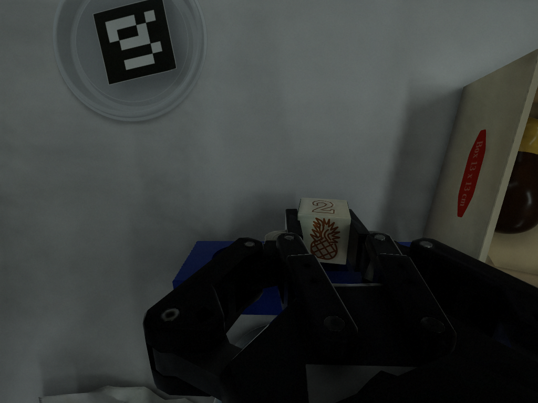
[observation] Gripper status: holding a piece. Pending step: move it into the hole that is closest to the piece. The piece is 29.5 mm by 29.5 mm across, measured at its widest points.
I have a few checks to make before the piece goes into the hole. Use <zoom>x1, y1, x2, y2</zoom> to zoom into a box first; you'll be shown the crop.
<zoom>260, 200, 360, 300</zoom>
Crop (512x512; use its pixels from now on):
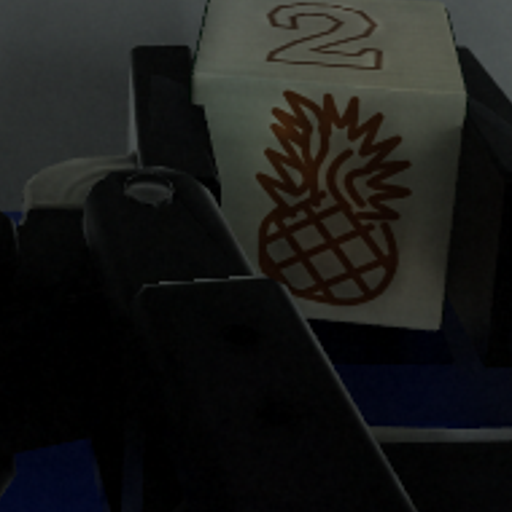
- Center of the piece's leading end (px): (310, 255)
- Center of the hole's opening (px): (307, 293)
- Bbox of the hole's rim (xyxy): [181, 233, 456, 365]
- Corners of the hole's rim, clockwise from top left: (181, 233), (404, 234), (456, 365), (193, 362)
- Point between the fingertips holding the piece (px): (292, 119)
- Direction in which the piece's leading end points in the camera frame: [0.00, 0.94, 0.35]
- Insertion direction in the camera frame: [0.02, 0.94, 0.35]
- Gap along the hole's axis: 7 mm
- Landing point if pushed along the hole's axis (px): (307, 304)

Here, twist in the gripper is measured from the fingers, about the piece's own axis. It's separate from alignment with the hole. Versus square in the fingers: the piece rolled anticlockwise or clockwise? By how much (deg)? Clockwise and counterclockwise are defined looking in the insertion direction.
Clockwise, 10 degrees

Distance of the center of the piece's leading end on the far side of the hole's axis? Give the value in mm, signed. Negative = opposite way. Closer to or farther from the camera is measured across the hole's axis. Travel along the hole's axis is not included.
-2

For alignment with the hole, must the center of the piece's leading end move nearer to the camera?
No

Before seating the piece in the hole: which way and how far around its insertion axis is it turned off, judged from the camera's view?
clockwise 8°

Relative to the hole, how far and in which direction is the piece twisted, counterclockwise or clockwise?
It's twisted 8° clockwise.
